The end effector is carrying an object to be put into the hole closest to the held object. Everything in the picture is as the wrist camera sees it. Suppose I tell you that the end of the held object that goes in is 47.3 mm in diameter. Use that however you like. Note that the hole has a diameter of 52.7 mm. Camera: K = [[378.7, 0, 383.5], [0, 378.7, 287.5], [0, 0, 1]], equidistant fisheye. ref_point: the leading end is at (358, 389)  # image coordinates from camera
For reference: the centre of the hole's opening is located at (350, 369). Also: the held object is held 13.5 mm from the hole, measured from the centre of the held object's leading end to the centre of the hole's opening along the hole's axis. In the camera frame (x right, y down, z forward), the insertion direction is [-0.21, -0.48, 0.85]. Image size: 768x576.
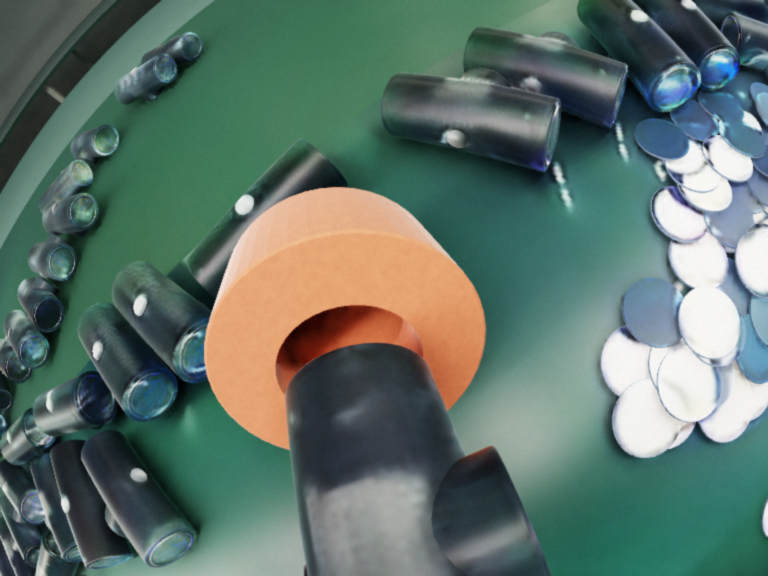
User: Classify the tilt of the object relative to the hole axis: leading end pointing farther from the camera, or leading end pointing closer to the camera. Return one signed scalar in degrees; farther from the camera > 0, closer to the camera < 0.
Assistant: -11

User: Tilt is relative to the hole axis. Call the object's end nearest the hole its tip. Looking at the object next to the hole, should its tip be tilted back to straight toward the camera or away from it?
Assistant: Its tip should be tilted back away from the camera.

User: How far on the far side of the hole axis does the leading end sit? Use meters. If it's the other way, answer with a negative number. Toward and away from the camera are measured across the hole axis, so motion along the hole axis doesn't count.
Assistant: -0.003

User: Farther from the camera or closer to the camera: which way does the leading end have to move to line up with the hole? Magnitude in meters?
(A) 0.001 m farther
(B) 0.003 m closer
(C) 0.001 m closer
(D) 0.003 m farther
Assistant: D
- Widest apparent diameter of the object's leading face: 146 px
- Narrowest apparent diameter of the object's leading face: 84 px
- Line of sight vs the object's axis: 55°
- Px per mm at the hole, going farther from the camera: 2.1
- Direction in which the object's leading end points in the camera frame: [-0.23, -0.62, 0.75]
